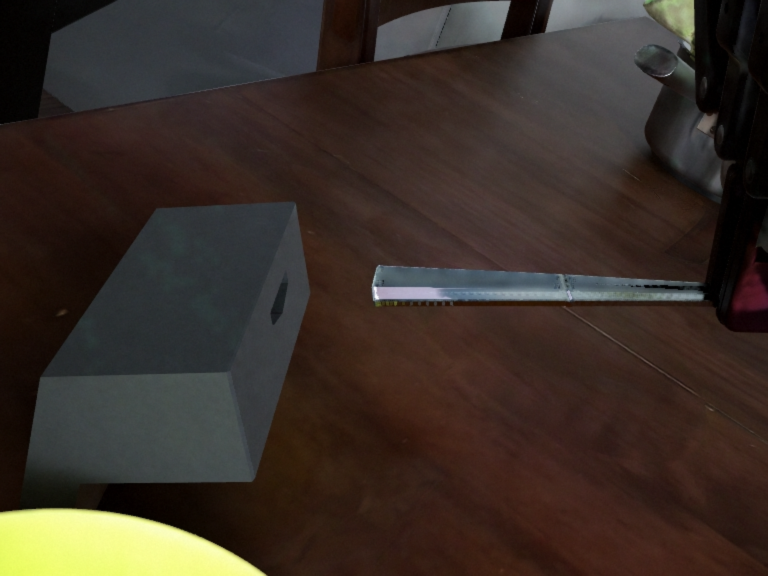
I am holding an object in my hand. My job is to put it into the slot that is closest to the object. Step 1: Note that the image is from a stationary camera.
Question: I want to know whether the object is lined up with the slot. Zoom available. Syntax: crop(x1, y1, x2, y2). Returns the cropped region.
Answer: crop(180, 60, 620, 500)
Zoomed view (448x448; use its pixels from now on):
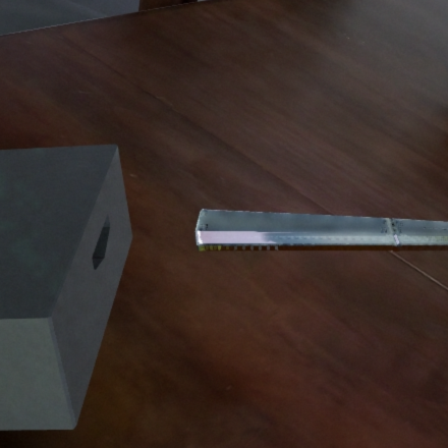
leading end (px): (195, 231)
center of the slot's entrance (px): (102, 245)
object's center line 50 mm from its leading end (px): (392, 234)
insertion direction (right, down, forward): [-0.99, 0.04, 0.12]
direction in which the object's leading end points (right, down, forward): [-1.00, -0.01, 0.04]
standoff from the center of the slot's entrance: 23.9 mm
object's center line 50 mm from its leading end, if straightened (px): (394, 224)
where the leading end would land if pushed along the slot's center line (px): (103, 235)

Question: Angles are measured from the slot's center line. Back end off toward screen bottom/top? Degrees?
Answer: Toward screen bottom, 2.8°

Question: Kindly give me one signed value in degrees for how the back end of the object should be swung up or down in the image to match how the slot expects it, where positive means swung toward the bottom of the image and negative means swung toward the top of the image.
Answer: -2.8°

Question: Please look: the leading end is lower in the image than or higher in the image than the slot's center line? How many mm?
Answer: higher, 2.7 mm

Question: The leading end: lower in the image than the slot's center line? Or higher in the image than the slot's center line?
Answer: higher

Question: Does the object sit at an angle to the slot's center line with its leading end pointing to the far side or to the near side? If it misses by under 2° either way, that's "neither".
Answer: near side
